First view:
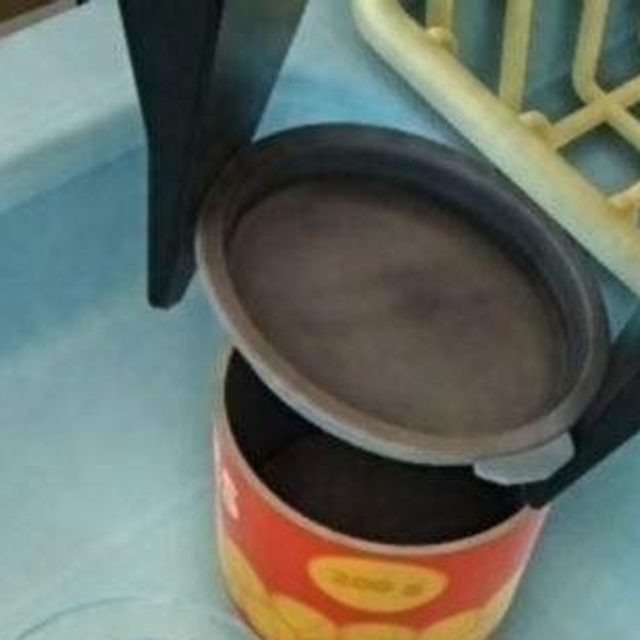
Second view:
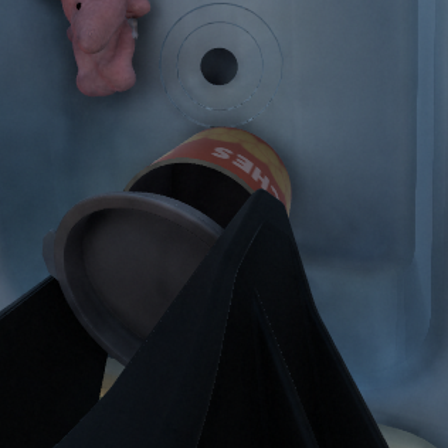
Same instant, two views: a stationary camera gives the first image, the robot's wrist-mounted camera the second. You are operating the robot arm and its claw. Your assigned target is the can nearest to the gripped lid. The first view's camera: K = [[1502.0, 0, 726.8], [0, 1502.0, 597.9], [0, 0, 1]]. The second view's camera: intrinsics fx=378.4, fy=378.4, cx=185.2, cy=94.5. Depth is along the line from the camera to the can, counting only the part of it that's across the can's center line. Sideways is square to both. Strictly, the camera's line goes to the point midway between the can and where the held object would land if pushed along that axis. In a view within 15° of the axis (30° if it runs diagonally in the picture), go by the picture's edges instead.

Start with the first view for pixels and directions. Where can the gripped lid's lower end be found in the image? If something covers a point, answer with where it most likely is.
(401, 315)
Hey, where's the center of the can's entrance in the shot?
(400, 401)
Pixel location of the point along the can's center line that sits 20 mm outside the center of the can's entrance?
(414, 331)
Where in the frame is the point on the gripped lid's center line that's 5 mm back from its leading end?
(411, 295)
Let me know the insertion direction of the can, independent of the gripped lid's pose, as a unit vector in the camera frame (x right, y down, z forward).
[-0.30, 0.46, 0.84]
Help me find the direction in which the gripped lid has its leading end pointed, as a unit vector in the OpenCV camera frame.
[-0.46, 0.49, 0.73]
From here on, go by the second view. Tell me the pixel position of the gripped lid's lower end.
(165, 279)
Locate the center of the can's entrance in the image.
(191, 243)
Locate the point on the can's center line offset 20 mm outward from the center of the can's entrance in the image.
(170, 276)
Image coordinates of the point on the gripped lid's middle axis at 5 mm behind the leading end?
(157, 293)
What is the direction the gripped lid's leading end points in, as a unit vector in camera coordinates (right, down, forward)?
[0.40, -0.32, 0.86]
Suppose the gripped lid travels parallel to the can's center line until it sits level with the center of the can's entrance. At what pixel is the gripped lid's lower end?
(193, 235)
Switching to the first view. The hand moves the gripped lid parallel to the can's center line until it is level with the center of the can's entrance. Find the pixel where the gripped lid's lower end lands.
(384, 406)
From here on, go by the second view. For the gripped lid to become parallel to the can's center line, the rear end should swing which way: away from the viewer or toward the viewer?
Toward
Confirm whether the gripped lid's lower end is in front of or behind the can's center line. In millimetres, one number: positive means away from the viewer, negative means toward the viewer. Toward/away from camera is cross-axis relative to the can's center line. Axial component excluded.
-3
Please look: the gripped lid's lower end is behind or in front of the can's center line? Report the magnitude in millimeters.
3 mm in front
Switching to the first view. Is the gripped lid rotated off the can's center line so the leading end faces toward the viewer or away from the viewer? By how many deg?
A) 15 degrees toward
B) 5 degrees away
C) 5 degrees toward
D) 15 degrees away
C
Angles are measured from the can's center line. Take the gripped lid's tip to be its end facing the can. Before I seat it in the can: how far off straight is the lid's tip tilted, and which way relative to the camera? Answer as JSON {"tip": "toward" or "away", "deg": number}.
{"tip": "toward", "deg": 5}
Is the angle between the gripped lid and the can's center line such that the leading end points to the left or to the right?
Left
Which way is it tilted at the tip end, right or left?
left
